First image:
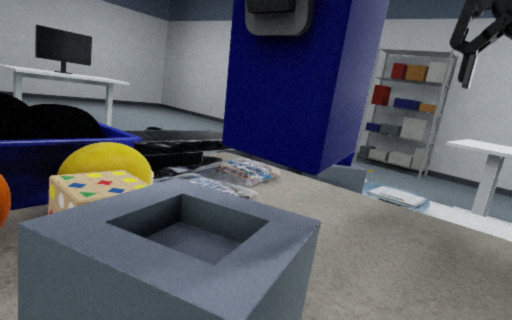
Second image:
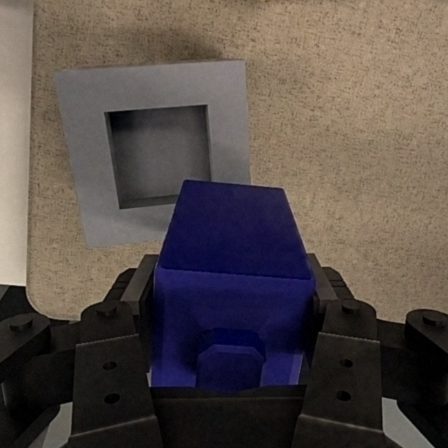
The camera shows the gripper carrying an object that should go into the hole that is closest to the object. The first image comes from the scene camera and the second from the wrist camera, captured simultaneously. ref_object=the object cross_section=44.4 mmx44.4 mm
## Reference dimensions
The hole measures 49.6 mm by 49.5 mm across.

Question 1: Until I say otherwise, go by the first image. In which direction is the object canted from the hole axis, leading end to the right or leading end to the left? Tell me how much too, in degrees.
Right, 2°
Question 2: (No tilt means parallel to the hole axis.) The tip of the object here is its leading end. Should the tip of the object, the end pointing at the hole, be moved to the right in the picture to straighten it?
No
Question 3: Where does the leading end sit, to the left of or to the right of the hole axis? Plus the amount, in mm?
Right, 36.3 mm
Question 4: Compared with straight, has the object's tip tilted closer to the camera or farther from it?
Farther from the camera.
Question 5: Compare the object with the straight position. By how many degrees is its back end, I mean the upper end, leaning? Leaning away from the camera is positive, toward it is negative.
-8°
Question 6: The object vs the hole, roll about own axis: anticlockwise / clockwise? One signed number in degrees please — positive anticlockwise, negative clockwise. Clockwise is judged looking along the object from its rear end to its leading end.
-9
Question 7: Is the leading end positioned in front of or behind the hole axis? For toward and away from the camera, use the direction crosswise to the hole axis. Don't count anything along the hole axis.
Behind
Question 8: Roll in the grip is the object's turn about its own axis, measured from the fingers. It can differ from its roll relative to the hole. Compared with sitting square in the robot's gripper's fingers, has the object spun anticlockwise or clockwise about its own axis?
Clockwise
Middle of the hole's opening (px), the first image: (195, 221)
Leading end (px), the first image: (291, 148)
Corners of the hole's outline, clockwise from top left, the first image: (103, 222), (182, 193), (270, 221), (214, 266)
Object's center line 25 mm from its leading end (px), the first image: (300, 92)
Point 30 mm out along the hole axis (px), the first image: (203, 152)
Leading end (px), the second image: (229, 229)
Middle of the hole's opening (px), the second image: (162, 158)
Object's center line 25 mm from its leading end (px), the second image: (229, 255)
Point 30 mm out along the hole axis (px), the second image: (162, 173)
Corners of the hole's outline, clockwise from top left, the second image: (103, 111), (207, 103), (215, 199), (119, 209)
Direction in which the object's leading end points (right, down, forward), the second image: [-0.02, -0.36, 0.93]
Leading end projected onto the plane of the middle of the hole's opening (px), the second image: (220, 204)
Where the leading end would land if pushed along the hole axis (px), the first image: (278, 221)
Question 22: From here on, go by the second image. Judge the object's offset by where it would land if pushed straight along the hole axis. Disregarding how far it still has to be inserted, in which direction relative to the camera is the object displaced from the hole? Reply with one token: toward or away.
away
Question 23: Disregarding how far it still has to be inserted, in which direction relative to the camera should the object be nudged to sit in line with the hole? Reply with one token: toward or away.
toward
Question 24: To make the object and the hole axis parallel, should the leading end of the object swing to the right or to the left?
Left
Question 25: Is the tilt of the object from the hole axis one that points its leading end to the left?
No
